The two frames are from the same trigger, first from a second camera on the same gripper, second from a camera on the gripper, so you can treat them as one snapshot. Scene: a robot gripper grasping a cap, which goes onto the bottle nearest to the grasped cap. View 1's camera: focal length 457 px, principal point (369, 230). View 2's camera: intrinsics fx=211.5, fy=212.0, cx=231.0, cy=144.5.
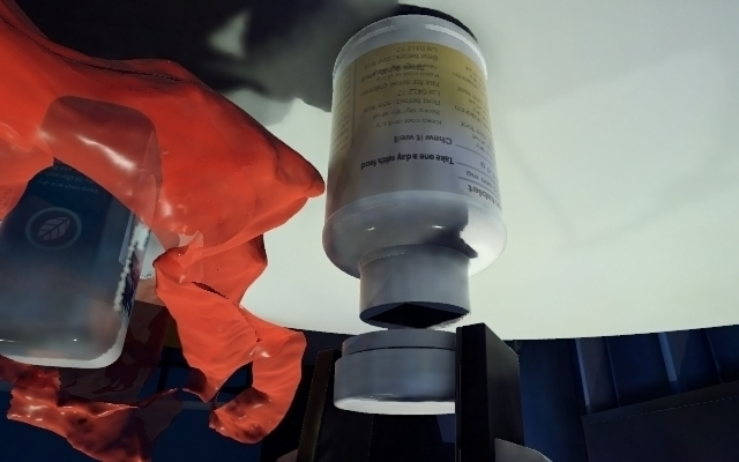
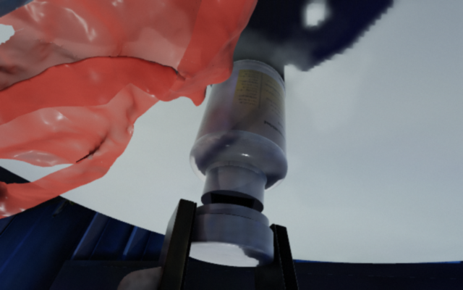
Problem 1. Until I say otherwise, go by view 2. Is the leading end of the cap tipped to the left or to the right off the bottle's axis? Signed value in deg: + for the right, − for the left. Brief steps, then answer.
Leading end at (230, 219)
10 mm back along its center line: (227, 242)
If it were straight, that would be at (226, 242)
The difference has a component of 0.7 px to the right
At about 2.28 px/mm, that's 0.7 / 2.28 = 0.3 mm
Its back end leans asin(0.3 / 10) = 2° that way, so its leading end points to the left
Answer: -2
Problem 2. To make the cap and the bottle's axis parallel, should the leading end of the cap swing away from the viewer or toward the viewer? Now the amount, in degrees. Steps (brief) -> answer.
If it were straight, the cap would be seen about 71° from end-on
It's seen about 70° from end-on
Its back end leans 71 - 70 = 1° toward the viewer, so its leading end points away from the viewer
Answer: 1° toward
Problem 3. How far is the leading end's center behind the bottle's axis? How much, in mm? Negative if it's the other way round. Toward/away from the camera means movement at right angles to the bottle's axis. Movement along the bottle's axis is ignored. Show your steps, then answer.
View 2: leading end at (230, 219), bottle at (231, 204)
View 1: leading end at (408, 346), bottle at (414, 317)
Let g be the gap along the axis, d the offset away from view 2's camera, and s the offset to the right in view 2
s ≈ 0.2 mm
In view 2 it looks 6.8 mm out along the axis: 0.92 g + 0.38 d = 6.8
In view 1 it looks -2.0 mm across the axis (right is positive): 0.79 d + 0.62 s = -2.0
Solving: g = 8.5 mm, d = -2.7 mm
Answer: -2.7
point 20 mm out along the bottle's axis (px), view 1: (416, 391)
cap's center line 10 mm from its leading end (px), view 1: (409, 384)
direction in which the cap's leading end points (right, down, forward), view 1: [0.01, -0.89, 0.46]
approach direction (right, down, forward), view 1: [0.02, -0.90, 0.43]
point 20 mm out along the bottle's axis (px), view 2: (225, 247)
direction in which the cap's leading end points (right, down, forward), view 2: [0.11, -0.77, 0.63]
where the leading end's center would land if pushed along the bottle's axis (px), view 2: (232, 202)
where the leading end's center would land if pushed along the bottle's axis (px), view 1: (407, 315)
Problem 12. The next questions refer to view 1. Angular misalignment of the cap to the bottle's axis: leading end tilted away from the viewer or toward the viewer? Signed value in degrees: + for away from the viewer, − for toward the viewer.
+2
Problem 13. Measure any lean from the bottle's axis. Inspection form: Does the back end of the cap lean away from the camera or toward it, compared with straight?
The back end leans 2° toward the camera.
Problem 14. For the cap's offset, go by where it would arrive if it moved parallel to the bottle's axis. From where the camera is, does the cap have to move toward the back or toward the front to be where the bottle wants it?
back
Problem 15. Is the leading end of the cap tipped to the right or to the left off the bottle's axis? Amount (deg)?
0°
